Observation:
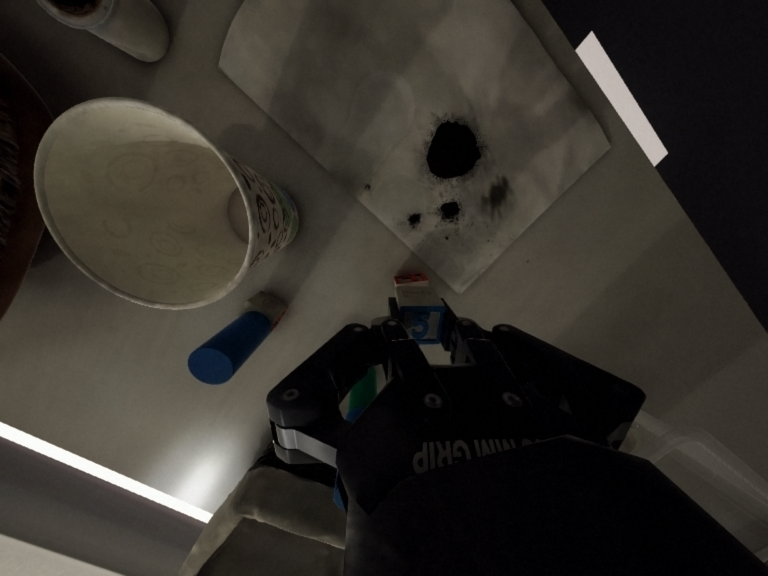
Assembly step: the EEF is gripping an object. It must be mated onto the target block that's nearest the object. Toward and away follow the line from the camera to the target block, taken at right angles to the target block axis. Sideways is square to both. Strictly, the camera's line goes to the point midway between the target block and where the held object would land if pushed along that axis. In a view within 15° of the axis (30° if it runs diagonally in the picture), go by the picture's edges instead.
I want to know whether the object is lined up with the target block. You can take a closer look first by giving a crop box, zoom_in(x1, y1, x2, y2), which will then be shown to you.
zoom_in(360, 270, 460, 370)
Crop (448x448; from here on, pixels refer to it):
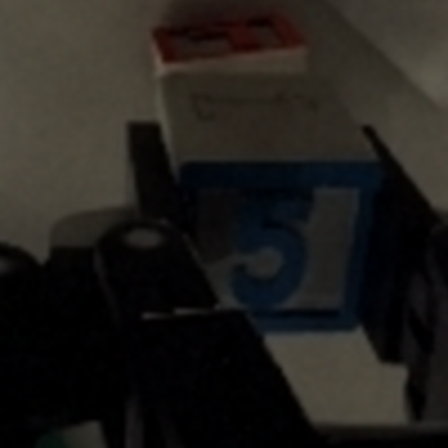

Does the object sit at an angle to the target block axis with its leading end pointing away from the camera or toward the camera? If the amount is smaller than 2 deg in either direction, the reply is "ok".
Toward

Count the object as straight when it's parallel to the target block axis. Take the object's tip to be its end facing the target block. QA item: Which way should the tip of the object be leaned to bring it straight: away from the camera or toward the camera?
The tip should be leaned 7° away from the camera.

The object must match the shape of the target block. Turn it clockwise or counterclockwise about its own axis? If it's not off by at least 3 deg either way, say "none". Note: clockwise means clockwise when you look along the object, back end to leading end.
Counterclockwise

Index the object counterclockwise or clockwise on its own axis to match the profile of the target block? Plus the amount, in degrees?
Counterclockwise, 8 deg

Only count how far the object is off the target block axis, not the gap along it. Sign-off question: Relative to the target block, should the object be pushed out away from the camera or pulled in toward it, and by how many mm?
Out away from the camera, 7.8 mm

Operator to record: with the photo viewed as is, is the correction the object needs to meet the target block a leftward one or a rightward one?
Rightward

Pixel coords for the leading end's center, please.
(238,152)

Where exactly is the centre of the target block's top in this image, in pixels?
(242,126)

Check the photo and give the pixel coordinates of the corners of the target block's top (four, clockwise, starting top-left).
(161,63), (310,44), (319,186), (176,204)

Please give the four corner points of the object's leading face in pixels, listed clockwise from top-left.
(157,72), (332,72), (314,226), (149,227)

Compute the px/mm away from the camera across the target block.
4.7

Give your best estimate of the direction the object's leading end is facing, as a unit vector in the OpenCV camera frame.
[-0.05, -0.41, 0.91]

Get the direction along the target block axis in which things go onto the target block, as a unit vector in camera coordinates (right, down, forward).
[-0.04, -0.30, 0.95]

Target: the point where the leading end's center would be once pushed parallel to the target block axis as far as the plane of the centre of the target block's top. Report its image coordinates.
(214,98)
